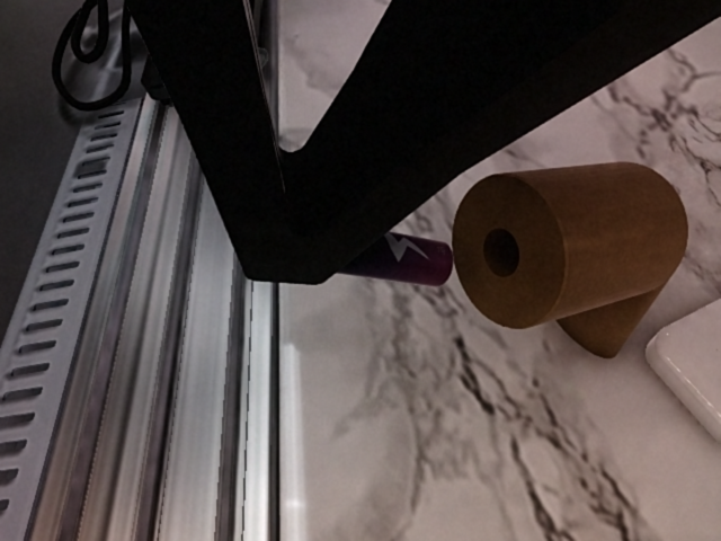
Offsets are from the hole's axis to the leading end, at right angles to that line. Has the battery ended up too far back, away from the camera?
No
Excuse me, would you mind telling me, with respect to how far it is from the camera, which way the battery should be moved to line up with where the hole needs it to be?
Farther from the camera
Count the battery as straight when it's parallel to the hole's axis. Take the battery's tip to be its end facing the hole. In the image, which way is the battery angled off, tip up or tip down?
Tip down
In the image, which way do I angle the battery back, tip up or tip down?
Tip up
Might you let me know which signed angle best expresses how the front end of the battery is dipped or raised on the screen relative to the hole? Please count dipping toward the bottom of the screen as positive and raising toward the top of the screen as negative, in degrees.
+17°
